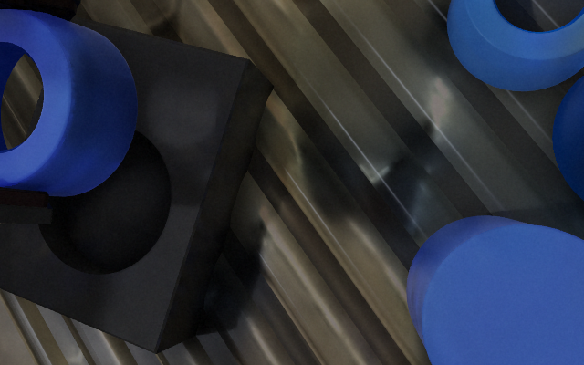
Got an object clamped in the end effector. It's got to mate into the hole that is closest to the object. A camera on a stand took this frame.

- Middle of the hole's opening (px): (101,197)
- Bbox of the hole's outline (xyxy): [35, 122, 171, 274]
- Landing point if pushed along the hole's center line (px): (110,127)
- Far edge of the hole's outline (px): (38,181)
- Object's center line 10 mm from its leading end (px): (34,105)
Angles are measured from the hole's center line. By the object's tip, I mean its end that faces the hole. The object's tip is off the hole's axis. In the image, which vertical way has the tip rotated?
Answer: Up
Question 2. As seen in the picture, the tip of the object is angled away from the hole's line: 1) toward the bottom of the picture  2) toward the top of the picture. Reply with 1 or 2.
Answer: 2
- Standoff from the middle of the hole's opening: 21 mm
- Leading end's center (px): (64,111)
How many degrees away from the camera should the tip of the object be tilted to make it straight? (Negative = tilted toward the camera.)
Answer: 1.6°
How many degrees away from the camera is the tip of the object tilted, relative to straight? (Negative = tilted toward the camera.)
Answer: -1.6°
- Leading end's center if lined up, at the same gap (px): (52,191)
